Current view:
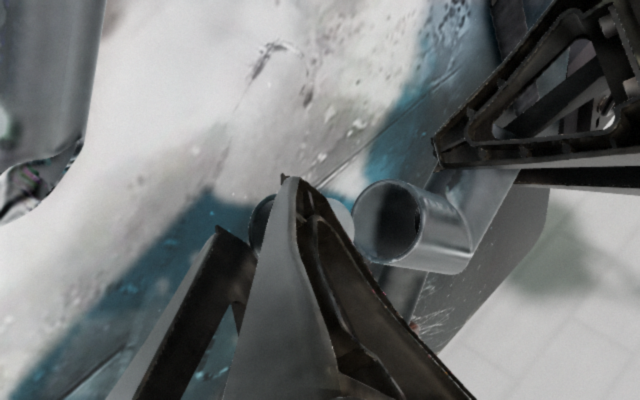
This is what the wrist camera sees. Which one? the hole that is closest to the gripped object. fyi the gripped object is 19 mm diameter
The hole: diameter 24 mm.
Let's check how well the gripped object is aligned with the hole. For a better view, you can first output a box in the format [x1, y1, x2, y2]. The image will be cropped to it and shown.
[240, 140, 440, 340]
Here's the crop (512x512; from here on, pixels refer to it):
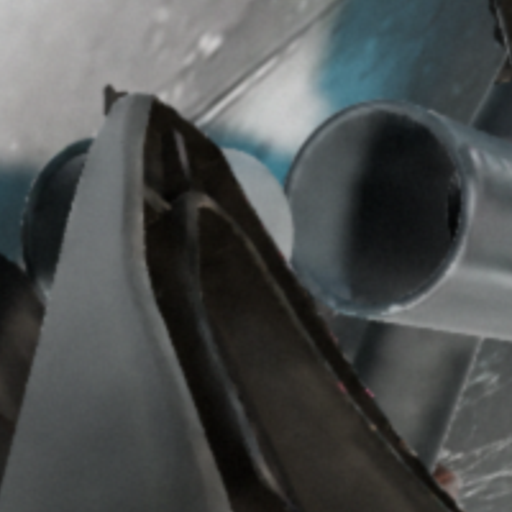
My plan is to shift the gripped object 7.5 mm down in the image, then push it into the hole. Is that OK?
Not yet. That move goes the wrong way. Swing the gripped object's tail end 6 degrees up in the image and 6 degrees away from the camera, pivoting on its leading end. Move the gripped object 7.5 mm up in the image. Then guide it straight in.
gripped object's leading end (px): (218, 235)
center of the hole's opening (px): (372, 206)
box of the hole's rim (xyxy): [290, 111, 459, 302]
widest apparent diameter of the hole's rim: 193 px
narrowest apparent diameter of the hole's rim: 167 px
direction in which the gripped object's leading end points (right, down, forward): [0.50, 0.04, 0.86]
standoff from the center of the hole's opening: 31.1 mm
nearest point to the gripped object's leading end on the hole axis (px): (234, 167)
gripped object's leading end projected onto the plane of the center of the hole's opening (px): (359, 265)
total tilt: 9 degrees
